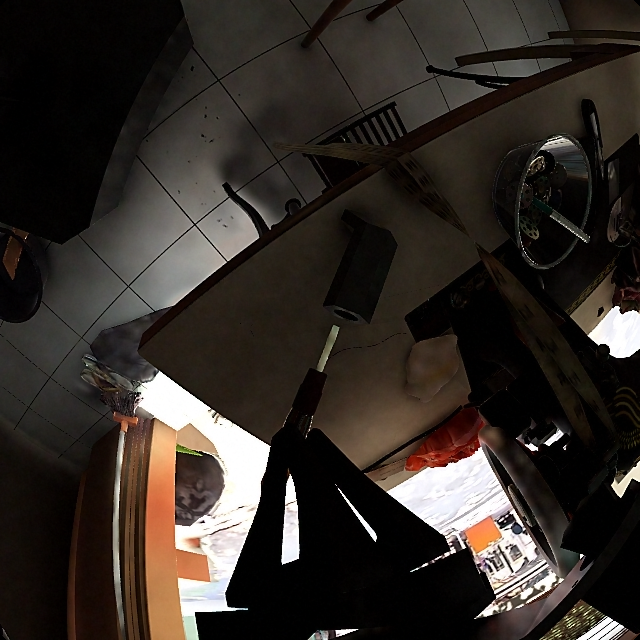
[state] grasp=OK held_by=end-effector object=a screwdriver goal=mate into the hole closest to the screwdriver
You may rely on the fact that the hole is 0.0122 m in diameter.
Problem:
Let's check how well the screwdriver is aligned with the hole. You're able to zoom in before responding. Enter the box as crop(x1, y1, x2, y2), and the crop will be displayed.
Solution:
crop(270, 290, 400, 420)
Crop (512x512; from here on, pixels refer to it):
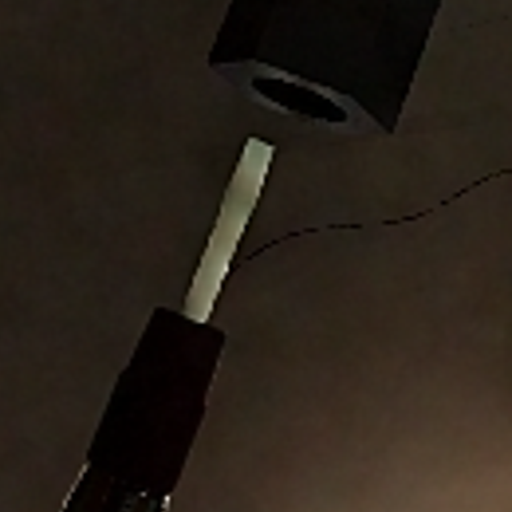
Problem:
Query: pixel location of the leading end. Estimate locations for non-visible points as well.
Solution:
(262, 142)
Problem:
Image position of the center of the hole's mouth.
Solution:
(298, 99)
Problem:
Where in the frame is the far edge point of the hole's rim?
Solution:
(293, 110)
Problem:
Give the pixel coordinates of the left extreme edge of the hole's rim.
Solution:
(249, 80)
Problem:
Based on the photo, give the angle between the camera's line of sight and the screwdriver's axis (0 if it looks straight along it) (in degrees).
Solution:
83
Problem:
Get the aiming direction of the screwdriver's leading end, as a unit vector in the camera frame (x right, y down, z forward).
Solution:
[0.37, -0.92, 0.12]
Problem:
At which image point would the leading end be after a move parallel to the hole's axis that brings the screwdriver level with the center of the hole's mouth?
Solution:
(280, 96)
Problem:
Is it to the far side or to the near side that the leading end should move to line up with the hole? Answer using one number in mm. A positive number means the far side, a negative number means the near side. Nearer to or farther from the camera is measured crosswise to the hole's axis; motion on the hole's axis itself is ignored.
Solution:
-2
